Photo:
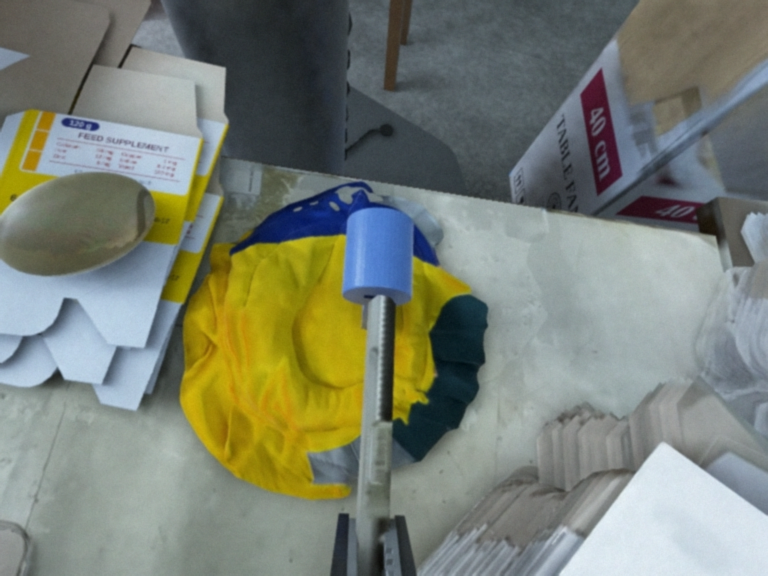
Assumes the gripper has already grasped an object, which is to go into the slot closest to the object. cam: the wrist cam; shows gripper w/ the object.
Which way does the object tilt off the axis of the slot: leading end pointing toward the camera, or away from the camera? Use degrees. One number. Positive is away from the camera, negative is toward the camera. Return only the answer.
5.2
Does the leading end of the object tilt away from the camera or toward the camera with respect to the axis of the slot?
Away
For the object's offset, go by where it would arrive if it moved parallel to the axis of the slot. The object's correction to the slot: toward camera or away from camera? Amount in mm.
Away from camera, 8 mm.
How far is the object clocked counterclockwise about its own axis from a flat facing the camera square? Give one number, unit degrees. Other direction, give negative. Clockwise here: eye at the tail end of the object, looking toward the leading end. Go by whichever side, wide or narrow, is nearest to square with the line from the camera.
-20.3
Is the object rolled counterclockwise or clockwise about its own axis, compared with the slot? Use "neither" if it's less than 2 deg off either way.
Clockwise
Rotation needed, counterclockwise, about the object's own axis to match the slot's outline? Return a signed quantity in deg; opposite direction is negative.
15.1
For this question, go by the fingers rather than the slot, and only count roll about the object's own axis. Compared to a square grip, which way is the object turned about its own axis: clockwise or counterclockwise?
Clockwise
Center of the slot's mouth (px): [376, 297]
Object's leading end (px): [382, 297]
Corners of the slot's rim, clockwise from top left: [364, 295], [390, 296], [389, 299], [363, 298]
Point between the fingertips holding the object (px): [370, 530]
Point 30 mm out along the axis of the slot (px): [373, 368]
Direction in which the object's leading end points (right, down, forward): [0.04, -0.92, 0.40]
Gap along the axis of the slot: 2 mm
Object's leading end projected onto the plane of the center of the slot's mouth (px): [382, 292]
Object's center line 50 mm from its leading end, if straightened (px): [376, 426]
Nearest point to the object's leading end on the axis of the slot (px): [376, 302]
